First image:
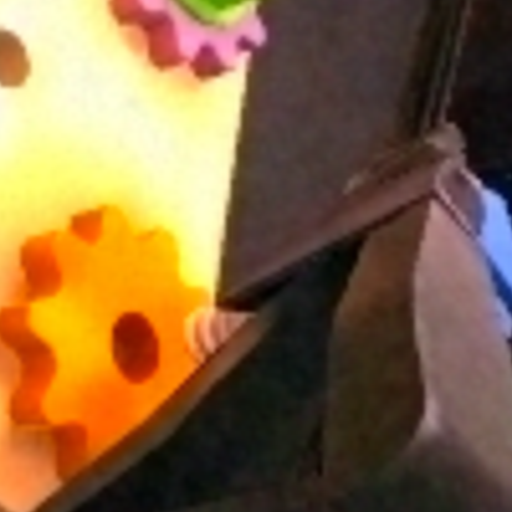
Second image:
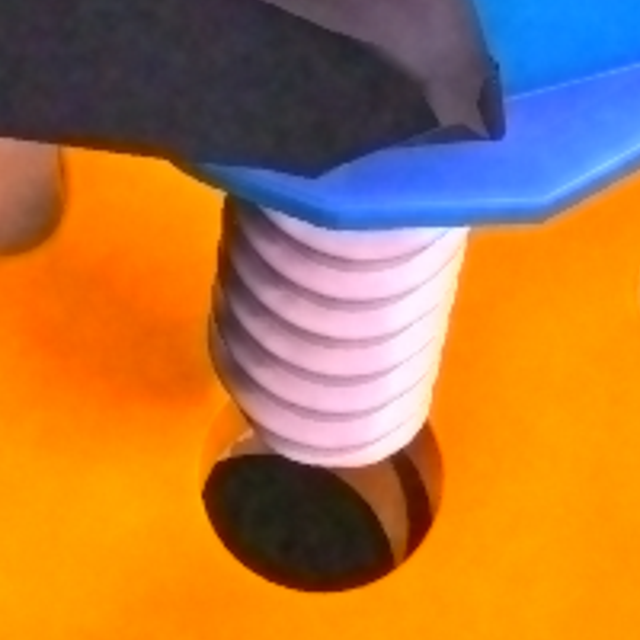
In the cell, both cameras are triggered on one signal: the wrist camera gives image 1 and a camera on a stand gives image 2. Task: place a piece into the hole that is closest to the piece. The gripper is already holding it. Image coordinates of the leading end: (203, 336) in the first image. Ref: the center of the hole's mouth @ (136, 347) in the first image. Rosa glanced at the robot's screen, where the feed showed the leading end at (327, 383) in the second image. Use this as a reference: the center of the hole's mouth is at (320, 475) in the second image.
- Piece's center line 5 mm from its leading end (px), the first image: (222, 330)
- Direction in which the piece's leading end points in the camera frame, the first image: [-0.74, 0.27, 0.61]
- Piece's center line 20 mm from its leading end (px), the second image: (361, 196)
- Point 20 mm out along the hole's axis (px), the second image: (335, 360)
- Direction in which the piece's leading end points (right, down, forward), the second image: [-0.06, 0.43, 0.90]
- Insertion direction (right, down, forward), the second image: [-0.01, 0.29, 0.96]
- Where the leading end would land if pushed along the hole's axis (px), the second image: (316, 475)
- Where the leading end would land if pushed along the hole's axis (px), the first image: (136, 348)
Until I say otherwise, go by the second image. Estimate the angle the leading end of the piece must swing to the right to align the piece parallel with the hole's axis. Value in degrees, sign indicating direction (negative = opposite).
2
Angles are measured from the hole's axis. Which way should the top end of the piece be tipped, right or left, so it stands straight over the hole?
It should be tipped left.
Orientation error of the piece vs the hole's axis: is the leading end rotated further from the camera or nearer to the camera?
Nearer
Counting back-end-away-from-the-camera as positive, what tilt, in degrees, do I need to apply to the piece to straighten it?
-9 degrees
